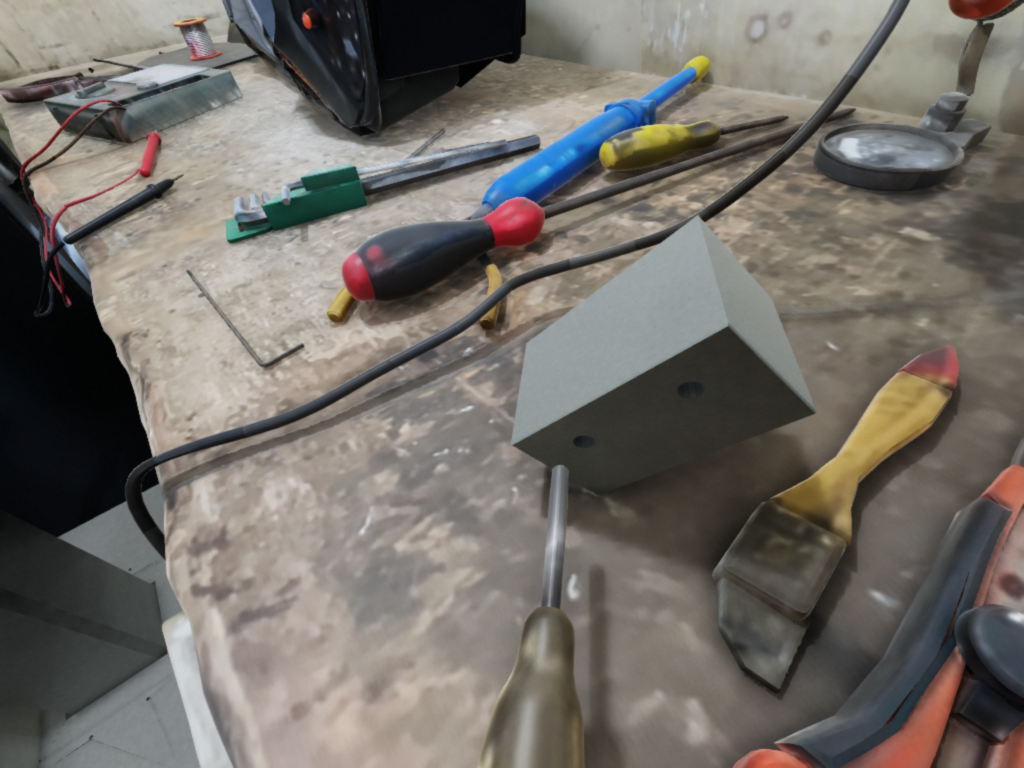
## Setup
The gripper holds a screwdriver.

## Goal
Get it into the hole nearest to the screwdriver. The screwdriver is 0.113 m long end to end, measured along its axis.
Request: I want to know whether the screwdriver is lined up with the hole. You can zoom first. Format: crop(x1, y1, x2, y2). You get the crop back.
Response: crop(480, 390, 680, 590)
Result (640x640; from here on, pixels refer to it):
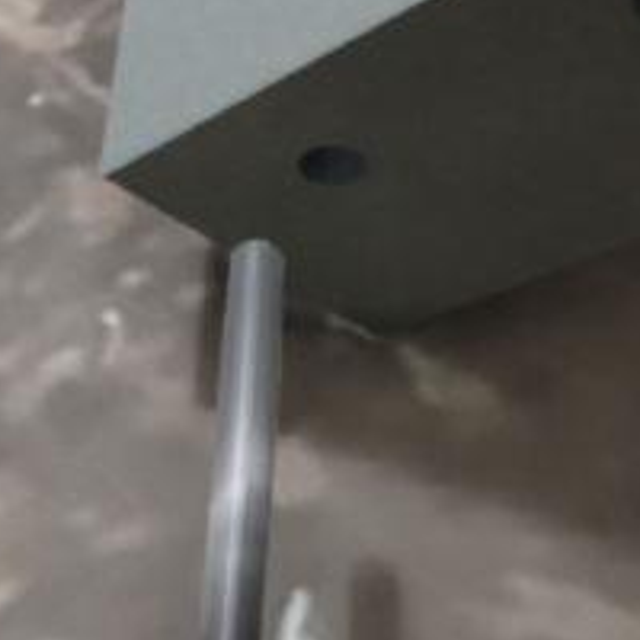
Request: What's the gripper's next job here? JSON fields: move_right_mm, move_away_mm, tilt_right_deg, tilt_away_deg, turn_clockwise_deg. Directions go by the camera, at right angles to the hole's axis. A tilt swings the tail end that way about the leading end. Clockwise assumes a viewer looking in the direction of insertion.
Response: {"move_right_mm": 6.3, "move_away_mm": 3.4, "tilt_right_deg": 0, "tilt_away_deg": 4, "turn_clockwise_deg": 0}
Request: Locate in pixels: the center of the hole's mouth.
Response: (332, 166)
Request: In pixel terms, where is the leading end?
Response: (257, 249)
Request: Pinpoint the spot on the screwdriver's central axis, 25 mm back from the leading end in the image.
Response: (241, 531)
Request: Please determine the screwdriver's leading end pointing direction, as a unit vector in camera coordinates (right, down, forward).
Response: [0.12, -0.70, 0.71]
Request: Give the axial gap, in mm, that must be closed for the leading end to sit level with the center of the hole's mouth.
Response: 11.4 mm
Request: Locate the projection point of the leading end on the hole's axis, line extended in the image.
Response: (329, 275)
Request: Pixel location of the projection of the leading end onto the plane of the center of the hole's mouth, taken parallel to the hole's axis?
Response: (264, 140)
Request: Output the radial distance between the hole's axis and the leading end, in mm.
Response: 7.1 mm
